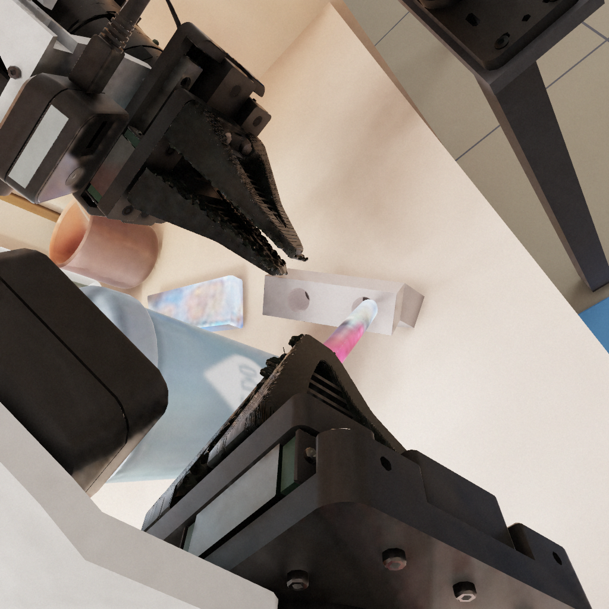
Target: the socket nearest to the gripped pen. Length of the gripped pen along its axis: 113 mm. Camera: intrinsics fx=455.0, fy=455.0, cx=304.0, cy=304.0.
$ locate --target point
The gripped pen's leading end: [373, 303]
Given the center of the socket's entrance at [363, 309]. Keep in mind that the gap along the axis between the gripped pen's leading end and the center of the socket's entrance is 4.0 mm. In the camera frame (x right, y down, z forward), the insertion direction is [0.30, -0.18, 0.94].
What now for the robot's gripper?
Tilt the gripped pen's rear end 3° right and 6° up in the image, pivoting on its leading end. Move the gripped pen 6.2 mm left and 4.8 mm down in the image. Then guide it straight in.
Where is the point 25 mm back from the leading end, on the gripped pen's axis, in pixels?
[362, 316]
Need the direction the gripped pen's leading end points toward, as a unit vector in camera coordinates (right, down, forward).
[0.36, -0.28, 0.89]
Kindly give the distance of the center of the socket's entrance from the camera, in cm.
26.7 cm
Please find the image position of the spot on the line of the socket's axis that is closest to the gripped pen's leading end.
[362, 311]
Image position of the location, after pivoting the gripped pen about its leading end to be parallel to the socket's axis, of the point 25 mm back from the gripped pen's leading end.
[365, 311]
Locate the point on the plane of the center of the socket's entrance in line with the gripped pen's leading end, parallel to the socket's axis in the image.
[374, 302]
